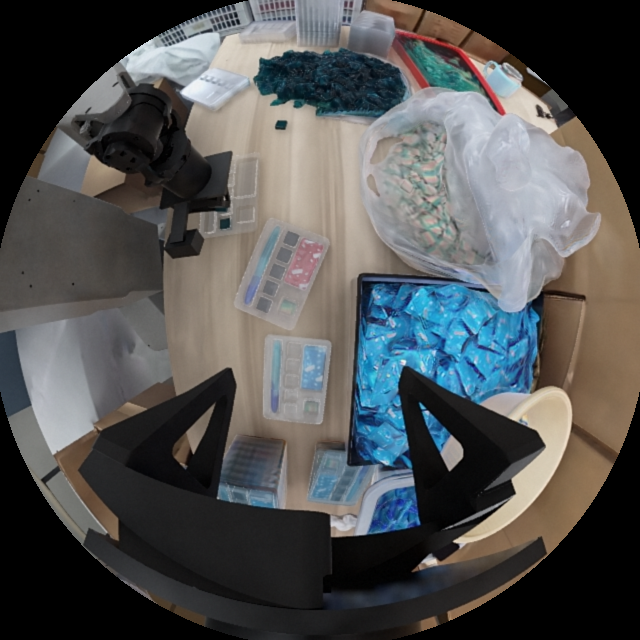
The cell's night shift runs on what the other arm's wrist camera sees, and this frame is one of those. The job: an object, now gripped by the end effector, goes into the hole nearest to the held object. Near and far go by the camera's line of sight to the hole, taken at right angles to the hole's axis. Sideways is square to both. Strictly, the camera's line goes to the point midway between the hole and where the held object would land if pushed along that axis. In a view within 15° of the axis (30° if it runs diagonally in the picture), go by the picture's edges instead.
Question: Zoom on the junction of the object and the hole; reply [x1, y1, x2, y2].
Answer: [180, 150, 280, 250]
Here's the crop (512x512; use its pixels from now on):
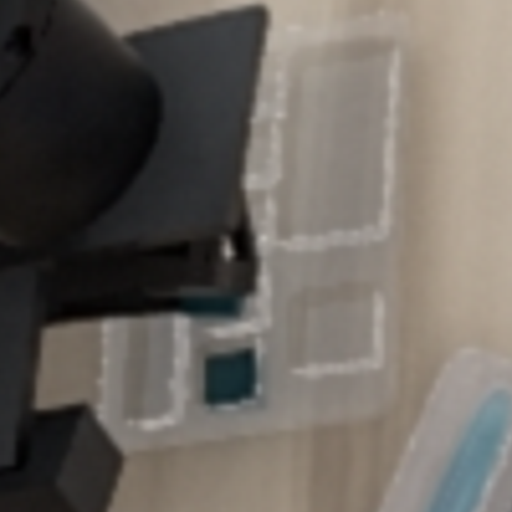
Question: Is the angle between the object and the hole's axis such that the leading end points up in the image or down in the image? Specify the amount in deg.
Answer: Hard to tell from this view: somewhere between 9.0 degrees up and 30.0 degrees down. I'd look again from closer, or from another side.
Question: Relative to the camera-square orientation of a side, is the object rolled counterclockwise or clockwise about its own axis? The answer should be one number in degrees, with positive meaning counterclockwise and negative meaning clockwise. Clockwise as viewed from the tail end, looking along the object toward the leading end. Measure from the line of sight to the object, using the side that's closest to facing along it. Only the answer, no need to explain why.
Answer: 30.0
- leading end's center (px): [221, 293]
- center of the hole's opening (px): [229, 293]
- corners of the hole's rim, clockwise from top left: [200, 266], [262, 256], [259, 321], [196, 331]
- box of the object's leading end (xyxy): [188, 264, 255, 323]
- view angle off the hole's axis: 31.6 degrees
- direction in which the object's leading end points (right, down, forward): [-0.01, -0.17, 0.98]
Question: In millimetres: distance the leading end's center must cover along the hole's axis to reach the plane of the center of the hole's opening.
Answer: Can't tell exactly from this far: roughly 0 to 28 mm. A closer look would settle it.
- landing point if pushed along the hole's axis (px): [222, 294]
